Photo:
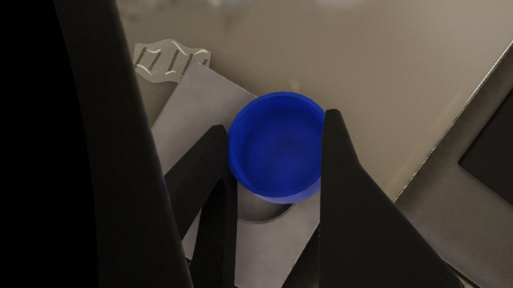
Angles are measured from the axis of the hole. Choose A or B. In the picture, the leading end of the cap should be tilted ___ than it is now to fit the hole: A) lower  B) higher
B
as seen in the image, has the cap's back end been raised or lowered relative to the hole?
it's been raised.
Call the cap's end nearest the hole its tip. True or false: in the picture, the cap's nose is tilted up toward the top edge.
False
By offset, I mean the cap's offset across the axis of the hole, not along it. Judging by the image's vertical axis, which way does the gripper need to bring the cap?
Down
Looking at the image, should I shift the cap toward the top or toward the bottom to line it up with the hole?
Shift it toward the bottom of the image.
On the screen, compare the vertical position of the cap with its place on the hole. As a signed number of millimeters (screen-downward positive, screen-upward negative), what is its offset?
-7.9 mm
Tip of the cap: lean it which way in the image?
Left
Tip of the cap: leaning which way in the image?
Right
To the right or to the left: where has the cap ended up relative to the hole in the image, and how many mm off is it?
To the right, 9.1 mm
